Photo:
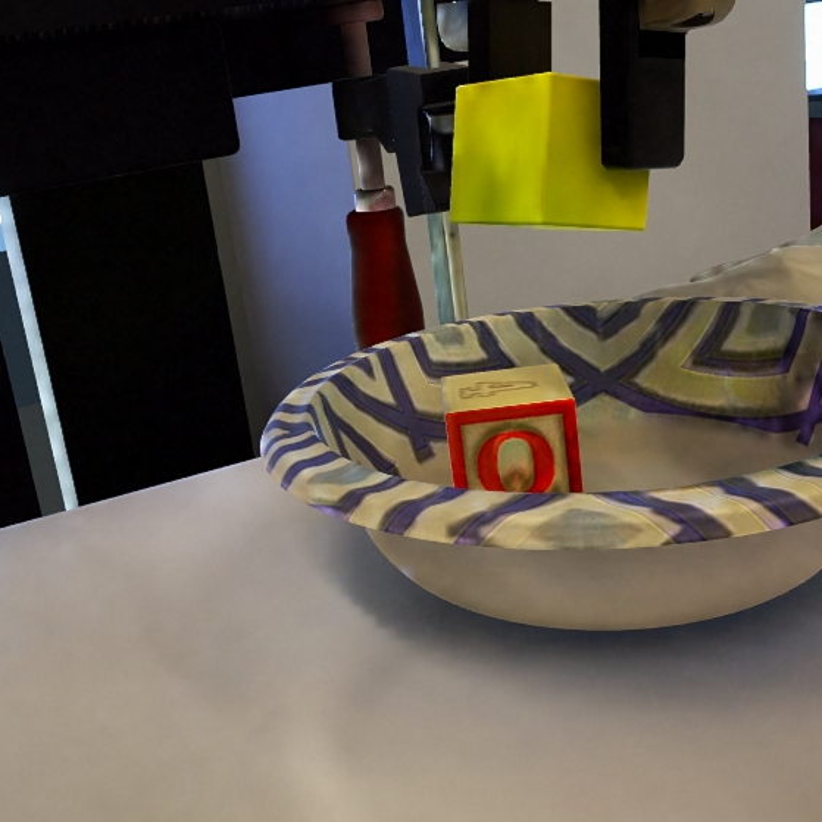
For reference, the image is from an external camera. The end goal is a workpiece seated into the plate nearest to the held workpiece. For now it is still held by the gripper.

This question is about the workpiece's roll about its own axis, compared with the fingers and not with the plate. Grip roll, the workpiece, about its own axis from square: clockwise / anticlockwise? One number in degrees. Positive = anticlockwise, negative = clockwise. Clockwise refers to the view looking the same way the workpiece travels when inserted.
-8

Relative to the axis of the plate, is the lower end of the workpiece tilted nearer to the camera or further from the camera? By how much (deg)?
Nearer, 11°

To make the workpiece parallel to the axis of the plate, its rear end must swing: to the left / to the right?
Left

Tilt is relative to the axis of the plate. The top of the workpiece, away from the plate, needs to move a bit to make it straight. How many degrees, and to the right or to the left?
8° to the left

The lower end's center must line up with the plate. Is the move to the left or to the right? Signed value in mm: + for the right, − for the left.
8.4

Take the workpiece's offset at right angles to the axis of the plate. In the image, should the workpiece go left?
No

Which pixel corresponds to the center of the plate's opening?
(597, 382)

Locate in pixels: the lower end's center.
(545, 227)

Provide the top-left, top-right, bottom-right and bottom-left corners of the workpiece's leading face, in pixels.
(447, 223), (541, 224), (647, 231), (549, 229)

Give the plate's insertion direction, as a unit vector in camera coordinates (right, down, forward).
[0.13, 0.96, 0.26]

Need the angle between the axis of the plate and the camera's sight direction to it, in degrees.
72°

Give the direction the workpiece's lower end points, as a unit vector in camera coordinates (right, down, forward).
[-0.04, 0.99, 0.10]

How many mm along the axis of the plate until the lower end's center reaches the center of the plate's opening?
36.0 mm

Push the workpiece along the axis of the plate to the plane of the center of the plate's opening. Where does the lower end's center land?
(559, 387)
